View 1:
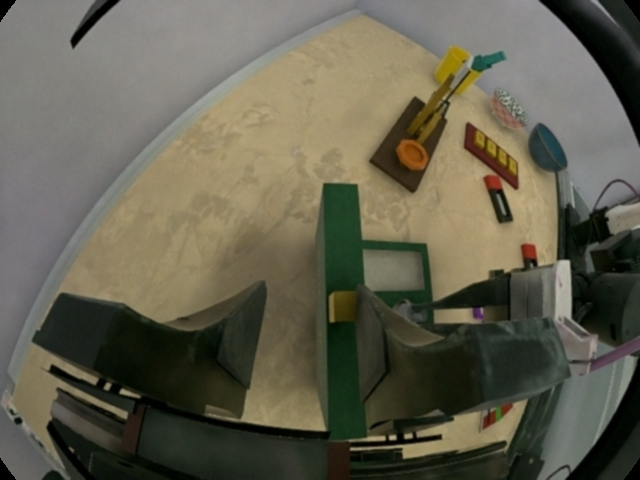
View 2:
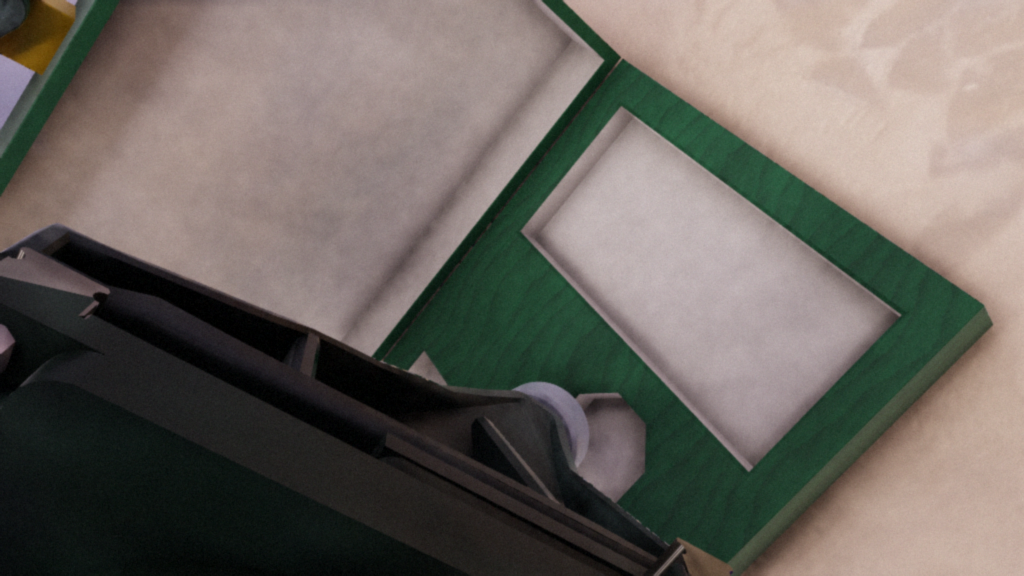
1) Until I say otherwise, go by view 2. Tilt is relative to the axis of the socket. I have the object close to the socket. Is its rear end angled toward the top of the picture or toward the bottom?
Bottom

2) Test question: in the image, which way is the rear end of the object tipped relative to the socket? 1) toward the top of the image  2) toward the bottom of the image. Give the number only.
2

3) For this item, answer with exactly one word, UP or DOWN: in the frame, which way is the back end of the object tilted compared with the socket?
DOWN

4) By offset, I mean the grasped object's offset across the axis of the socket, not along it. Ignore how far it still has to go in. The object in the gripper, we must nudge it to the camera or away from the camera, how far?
To the camera, 9.4 mm.

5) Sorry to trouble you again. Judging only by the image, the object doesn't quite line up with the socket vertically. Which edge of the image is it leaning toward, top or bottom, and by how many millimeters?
Top, 1.4 mm

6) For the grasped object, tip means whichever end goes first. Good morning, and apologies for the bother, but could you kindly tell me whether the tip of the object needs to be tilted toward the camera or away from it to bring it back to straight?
Toward

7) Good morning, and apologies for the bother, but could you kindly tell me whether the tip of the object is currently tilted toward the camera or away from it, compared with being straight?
Away
